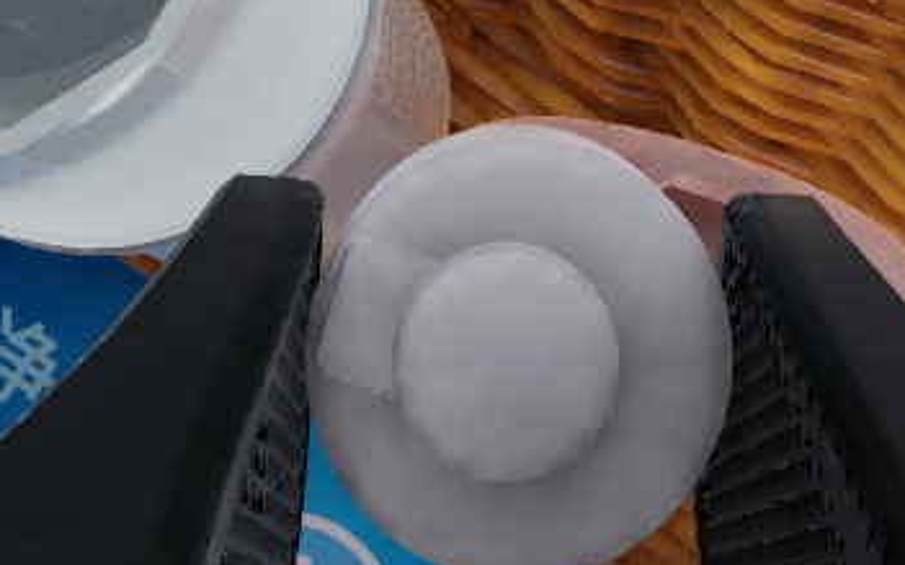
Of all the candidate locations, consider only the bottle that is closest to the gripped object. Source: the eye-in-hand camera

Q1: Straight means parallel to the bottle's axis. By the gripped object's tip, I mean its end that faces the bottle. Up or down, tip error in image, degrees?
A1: Up 9°

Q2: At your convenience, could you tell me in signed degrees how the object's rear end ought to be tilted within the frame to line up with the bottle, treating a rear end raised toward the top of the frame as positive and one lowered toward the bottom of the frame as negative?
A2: +9°

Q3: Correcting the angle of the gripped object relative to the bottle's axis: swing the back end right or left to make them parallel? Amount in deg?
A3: Left, 3°

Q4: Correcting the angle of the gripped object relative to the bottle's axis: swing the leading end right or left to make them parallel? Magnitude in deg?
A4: Right, 3°

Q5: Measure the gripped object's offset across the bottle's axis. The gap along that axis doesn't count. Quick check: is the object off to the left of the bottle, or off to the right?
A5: It's off to the left.

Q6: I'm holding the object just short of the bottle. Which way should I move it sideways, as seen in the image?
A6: Right.

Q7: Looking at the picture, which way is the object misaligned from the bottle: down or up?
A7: Down

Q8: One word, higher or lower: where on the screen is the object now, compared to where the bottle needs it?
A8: lower

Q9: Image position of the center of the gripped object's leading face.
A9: x=513, y=317

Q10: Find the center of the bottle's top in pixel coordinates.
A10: x=693, y=294

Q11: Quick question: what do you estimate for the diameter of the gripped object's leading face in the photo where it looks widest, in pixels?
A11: 396 px

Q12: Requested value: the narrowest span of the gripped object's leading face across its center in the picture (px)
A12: 380 px

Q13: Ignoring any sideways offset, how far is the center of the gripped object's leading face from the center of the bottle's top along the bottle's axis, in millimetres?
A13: Unclear from nearly end-on: probably 4 to 19 mm. A side view would settle it.

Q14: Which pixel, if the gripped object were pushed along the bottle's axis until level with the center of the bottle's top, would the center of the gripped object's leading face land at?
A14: x=517, y=317

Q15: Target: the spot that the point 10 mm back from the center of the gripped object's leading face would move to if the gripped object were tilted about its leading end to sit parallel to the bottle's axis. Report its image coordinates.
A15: x=510, y=318
